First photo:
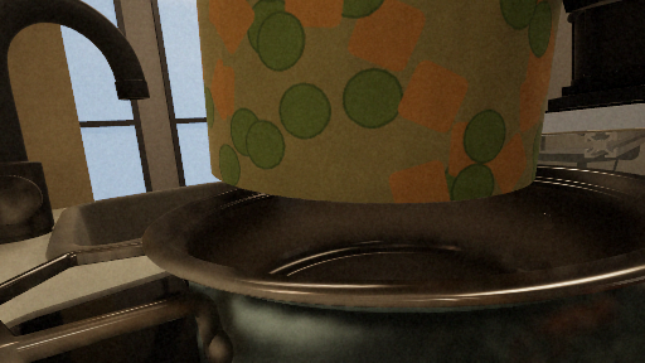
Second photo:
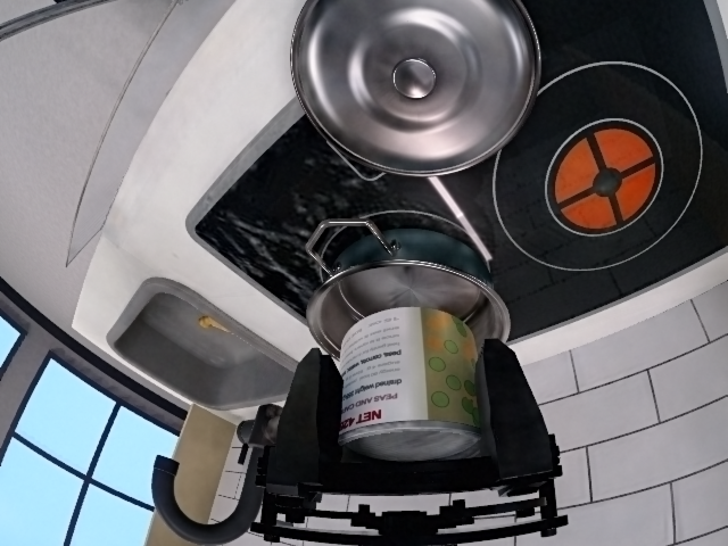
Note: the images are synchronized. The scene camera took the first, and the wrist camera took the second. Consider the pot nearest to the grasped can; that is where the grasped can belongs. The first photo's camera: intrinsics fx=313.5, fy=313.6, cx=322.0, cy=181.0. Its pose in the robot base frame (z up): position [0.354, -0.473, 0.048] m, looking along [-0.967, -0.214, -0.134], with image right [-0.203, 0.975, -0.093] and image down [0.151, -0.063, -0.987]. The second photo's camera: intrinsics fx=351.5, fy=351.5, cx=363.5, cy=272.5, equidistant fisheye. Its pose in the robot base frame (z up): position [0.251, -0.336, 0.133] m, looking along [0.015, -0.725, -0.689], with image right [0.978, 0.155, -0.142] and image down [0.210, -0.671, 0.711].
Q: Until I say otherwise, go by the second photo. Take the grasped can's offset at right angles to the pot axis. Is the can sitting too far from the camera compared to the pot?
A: Yes
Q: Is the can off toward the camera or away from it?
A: away
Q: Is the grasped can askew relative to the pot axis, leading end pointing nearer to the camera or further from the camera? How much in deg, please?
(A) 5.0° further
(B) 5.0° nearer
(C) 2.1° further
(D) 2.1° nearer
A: A
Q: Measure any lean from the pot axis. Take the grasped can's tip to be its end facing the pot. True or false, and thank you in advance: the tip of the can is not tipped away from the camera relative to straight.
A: False
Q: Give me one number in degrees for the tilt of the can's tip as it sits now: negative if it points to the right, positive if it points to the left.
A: +5.5°
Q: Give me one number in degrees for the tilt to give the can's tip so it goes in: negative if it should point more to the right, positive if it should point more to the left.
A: -5.5°
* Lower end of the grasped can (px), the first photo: [362, 162]
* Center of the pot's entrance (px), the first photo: [385, 187]
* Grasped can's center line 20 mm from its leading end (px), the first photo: [365, 68]
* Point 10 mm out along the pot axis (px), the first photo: [382, 145]
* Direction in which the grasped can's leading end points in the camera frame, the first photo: [0.00, 0.97, 0.23]
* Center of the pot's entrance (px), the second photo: [406, 335]
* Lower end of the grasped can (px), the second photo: [408, 352]
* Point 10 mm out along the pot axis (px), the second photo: [405, 353]
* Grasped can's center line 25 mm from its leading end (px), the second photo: [409, 397]
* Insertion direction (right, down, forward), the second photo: [0.14, -0.71, 0.69]
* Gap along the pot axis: 6.6 mm
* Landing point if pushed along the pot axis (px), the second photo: [409, 341]
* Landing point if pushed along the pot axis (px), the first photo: [365, 190]
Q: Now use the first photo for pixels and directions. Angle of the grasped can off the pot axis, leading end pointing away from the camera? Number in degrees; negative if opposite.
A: 4.6
